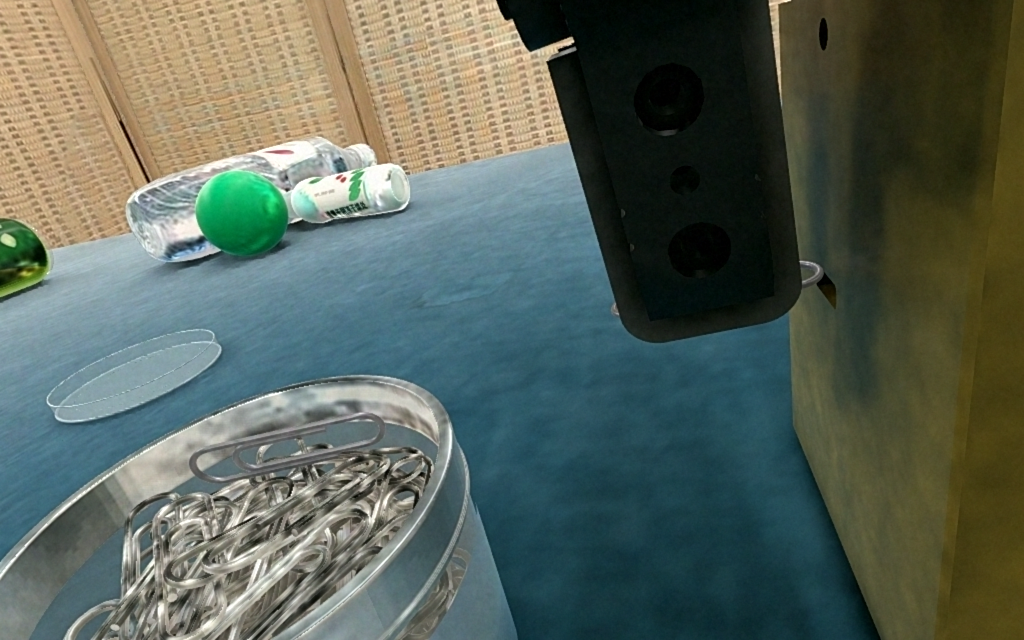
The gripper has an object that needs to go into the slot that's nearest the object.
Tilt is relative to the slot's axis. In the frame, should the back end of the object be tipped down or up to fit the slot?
up
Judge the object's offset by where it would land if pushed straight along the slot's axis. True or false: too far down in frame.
False
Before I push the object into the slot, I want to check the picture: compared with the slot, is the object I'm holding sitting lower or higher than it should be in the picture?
higher
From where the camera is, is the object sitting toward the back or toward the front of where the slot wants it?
front
